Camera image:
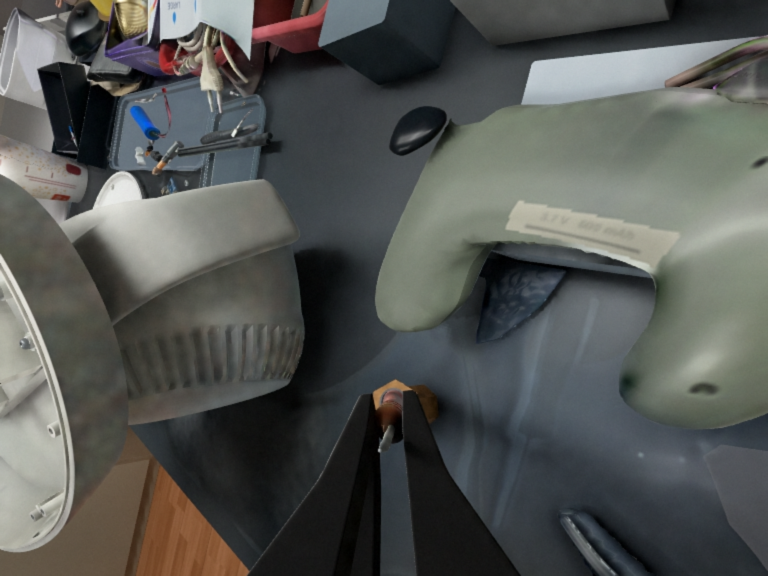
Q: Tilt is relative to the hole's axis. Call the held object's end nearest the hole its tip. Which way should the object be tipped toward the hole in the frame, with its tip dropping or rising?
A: dropping
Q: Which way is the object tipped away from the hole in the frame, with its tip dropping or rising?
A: rising
